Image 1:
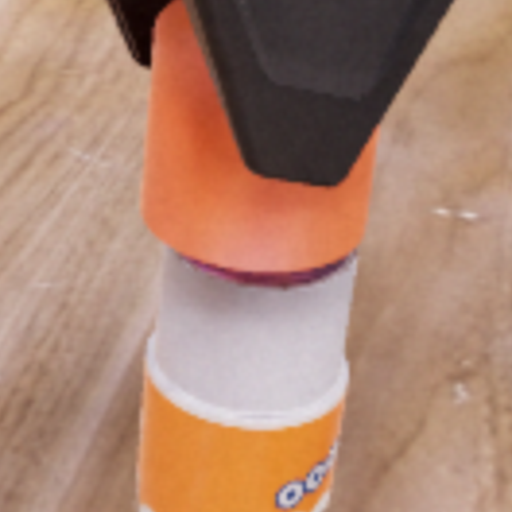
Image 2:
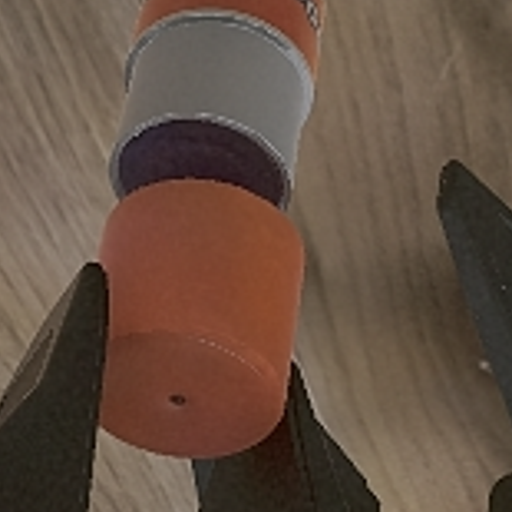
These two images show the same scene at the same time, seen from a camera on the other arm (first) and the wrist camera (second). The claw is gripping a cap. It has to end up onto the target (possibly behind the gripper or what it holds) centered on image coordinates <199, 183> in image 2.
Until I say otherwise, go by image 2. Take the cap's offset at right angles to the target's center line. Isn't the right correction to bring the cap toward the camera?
Yes

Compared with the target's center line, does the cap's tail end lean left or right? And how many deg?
right, 0.5°
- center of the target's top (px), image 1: (260, 236)
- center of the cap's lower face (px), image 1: (251, 212)
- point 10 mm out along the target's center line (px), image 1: (268, 166)
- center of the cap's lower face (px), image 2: (203, 250)
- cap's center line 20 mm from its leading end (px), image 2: (182, 369)
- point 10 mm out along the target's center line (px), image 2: (188, 237)
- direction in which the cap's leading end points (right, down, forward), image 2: [0.09, -0.73, 0.68]
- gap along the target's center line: 6.6 mm
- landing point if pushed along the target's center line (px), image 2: (210, 215)
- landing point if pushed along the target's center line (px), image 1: (246, 259)
